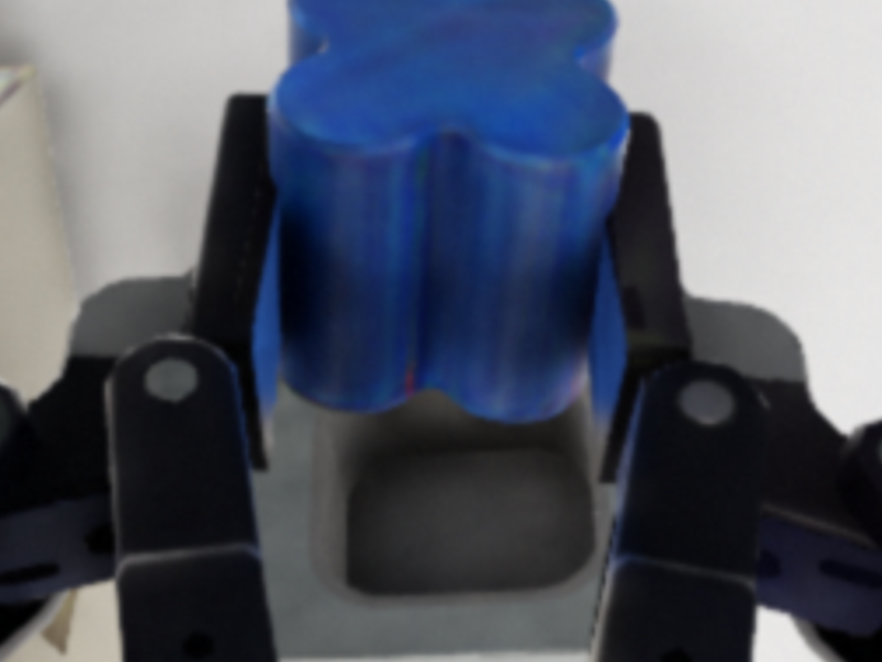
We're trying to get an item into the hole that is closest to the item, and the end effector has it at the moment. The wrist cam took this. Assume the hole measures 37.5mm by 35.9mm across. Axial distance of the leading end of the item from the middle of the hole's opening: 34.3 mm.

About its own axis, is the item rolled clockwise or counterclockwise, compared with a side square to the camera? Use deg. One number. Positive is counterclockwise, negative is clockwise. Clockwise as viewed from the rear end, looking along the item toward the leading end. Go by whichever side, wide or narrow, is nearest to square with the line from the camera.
+1
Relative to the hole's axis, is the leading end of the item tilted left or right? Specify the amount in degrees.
Left, 9 degrees
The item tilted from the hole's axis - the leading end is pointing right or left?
Left
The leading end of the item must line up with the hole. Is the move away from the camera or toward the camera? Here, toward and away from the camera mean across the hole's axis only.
Toward
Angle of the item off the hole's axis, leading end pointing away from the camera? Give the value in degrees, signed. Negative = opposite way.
-5
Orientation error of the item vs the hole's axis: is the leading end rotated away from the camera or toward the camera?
Toward
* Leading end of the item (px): x=432, y=314
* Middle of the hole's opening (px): x=457, y=480
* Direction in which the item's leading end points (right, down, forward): [-0.12, 0.78, 0.61]
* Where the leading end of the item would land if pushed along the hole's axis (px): x=457, y=467
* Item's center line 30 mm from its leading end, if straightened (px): x=405, y=140
